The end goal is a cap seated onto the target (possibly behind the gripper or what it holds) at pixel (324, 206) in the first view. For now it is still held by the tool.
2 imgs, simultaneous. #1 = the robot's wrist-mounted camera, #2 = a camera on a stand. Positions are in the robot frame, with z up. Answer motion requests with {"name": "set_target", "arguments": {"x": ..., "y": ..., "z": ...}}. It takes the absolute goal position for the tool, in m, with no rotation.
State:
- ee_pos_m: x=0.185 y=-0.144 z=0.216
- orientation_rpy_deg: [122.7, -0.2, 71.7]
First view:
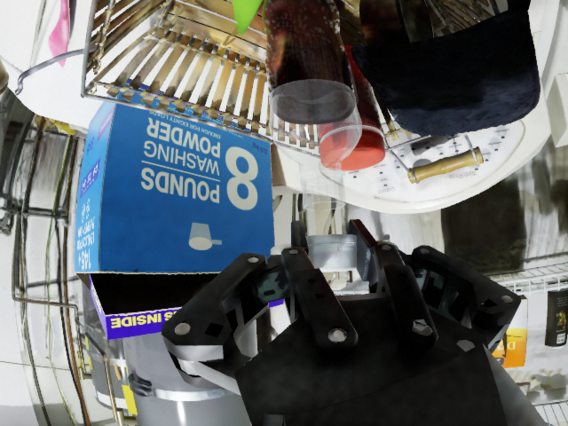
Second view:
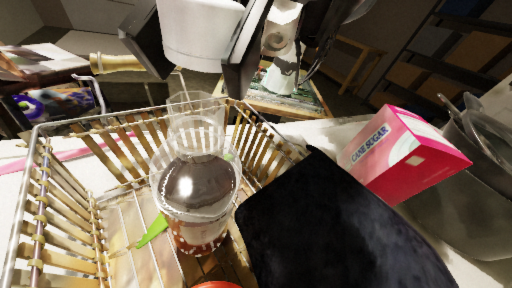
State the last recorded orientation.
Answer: [122.7, -0.2, 71.7]

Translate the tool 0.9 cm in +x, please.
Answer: {"name": "set_target", "arguments": {"x": 0.194, "y": -0.144, "z": 0.216}}
